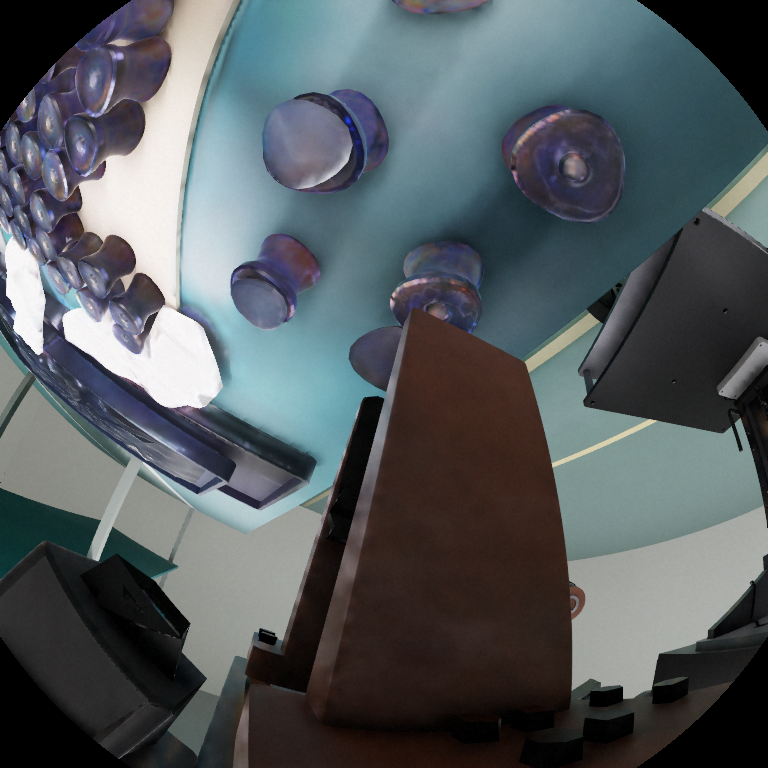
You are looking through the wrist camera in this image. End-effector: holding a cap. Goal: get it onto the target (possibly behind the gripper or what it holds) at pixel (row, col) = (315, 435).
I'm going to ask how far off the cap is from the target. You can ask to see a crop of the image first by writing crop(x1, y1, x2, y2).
crop(310, 220, 540, 450)
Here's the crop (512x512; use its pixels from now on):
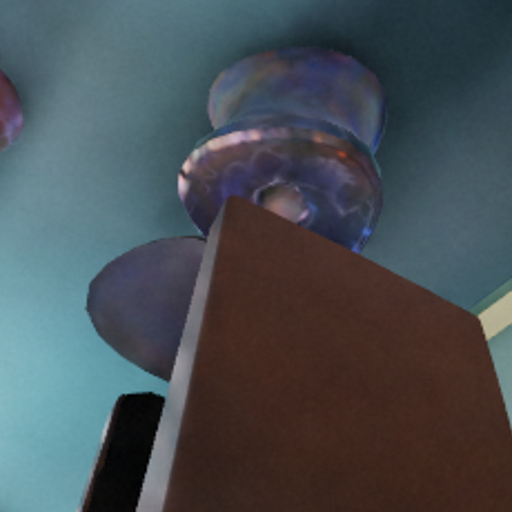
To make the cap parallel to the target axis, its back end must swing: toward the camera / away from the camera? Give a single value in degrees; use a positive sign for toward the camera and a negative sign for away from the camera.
-9
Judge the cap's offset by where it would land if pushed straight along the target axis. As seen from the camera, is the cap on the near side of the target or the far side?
far
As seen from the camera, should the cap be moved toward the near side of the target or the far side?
near
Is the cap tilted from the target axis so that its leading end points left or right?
right
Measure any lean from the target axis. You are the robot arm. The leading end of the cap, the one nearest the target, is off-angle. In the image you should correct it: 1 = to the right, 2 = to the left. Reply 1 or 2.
2
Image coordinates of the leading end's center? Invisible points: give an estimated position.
[183, 313]
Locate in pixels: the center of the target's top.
[280, 212]
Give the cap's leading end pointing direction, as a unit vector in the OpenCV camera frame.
[0.26, -0.66, 0.71]
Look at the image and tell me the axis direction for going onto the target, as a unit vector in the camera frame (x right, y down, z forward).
[0.25, -0.77, 0.59]
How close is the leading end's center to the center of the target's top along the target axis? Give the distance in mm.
13.7 mm
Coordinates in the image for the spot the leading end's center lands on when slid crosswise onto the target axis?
[262, 297]
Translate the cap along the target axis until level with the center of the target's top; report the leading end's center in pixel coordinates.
[209, 230]
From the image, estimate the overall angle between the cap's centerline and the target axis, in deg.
9°
